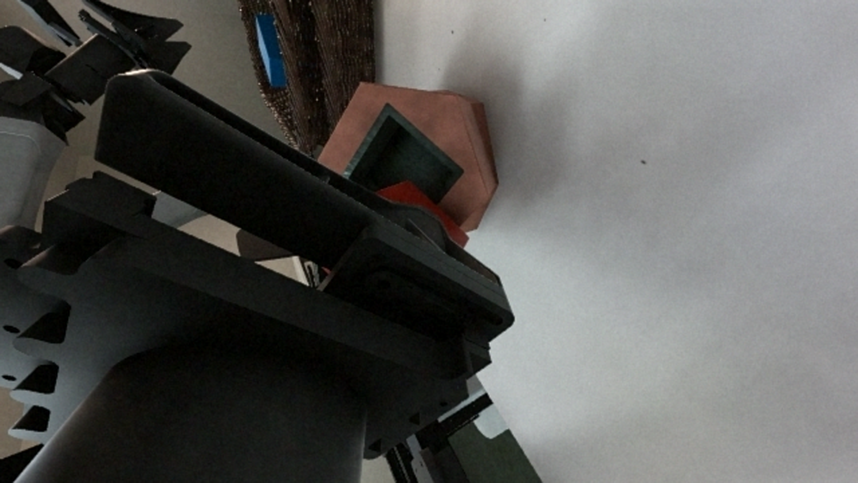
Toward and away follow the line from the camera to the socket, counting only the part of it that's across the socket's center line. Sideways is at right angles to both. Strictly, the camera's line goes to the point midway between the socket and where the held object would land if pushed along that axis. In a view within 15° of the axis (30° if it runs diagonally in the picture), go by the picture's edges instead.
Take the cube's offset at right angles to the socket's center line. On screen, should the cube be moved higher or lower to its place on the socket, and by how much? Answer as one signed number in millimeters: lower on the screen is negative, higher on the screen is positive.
+37.6 mm
